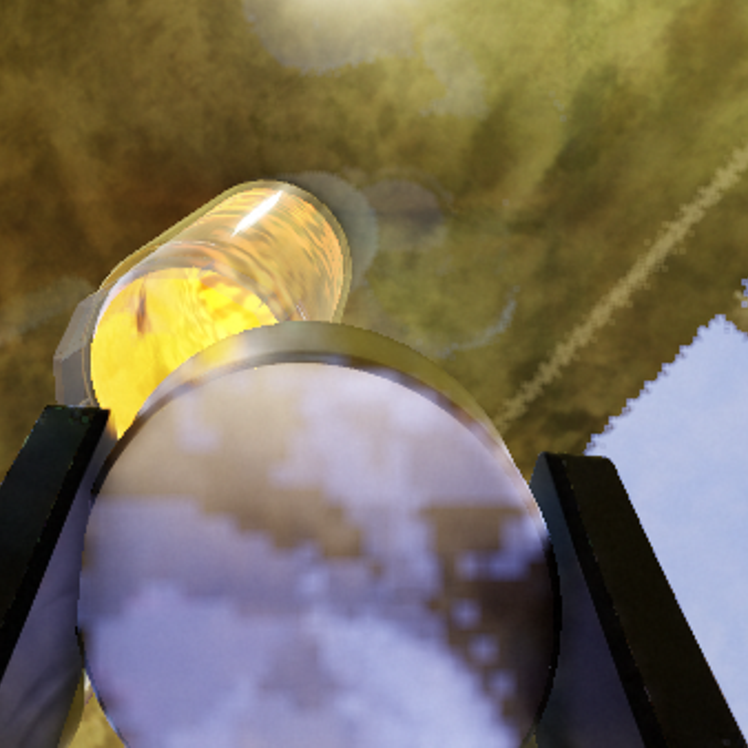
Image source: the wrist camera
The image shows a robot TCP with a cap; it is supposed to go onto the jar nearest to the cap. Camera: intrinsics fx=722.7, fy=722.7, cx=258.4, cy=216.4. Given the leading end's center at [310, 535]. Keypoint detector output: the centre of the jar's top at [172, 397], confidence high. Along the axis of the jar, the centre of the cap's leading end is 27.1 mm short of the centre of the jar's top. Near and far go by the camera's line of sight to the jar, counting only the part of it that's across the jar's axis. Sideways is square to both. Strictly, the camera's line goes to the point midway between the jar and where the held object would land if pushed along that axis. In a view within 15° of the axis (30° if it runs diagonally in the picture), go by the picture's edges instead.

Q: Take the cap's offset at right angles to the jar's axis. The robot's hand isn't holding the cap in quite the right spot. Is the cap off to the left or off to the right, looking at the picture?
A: It's off to the right.
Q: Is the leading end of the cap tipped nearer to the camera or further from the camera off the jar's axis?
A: further
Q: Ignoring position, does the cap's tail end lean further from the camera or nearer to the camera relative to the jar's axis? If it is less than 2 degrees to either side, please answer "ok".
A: nearer
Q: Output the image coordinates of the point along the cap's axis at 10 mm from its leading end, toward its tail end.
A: [304, 582]
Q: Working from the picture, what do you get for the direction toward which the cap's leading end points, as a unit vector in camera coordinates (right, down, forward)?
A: [0.13, 0.00, 0.99]
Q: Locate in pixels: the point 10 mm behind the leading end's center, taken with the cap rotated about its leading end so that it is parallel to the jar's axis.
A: [293, 595]
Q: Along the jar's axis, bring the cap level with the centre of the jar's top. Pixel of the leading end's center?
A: [340, 428]
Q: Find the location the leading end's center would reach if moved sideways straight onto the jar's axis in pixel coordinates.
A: [91, 487]
